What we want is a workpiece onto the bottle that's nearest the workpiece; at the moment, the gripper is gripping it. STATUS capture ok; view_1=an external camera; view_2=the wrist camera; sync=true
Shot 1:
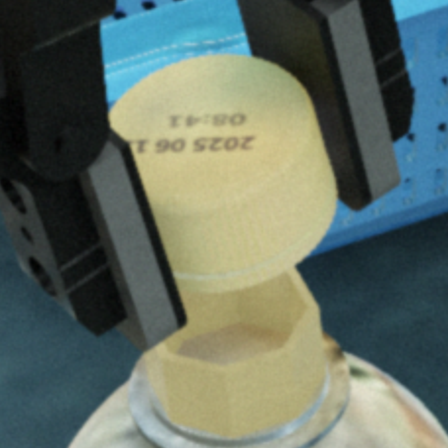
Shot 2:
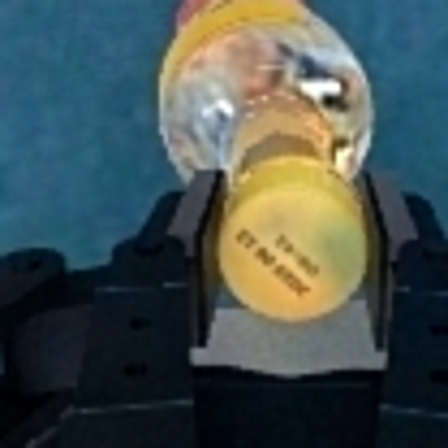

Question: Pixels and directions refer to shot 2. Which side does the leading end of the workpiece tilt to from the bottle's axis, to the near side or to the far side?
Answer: Far side
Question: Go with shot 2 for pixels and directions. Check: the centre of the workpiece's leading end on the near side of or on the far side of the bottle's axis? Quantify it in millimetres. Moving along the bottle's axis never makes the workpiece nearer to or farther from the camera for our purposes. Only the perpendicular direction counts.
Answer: Far side, 2.8 mm
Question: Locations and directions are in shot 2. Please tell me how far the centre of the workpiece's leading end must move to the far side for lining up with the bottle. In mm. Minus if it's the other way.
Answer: -2.8
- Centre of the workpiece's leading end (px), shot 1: [227, 212]
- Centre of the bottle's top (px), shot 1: [228, 310]
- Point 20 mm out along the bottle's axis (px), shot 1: [213, 205]
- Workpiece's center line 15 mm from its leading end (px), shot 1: [205, 135]
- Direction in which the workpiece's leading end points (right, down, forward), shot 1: [0.25, 0.67, 0.70]
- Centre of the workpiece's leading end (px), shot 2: [292, 220]
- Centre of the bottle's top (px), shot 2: [282, 174]
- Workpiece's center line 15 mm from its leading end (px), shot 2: [292, 253]
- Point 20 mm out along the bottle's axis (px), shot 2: [290, 208]
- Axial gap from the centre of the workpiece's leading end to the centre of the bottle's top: 20.3 mm
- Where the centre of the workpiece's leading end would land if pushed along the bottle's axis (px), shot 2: [283, 185]
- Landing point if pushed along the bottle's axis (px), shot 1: [242, 319]
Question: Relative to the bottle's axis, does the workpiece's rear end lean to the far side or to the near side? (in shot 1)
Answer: Near side
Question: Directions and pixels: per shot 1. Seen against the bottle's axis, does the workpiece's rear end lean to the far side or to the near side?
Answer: Near side
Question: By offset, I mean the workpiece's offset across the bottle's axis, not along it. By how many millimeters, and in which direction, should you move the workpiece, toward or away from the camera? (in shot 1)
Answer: 2.2 mm away from the camera
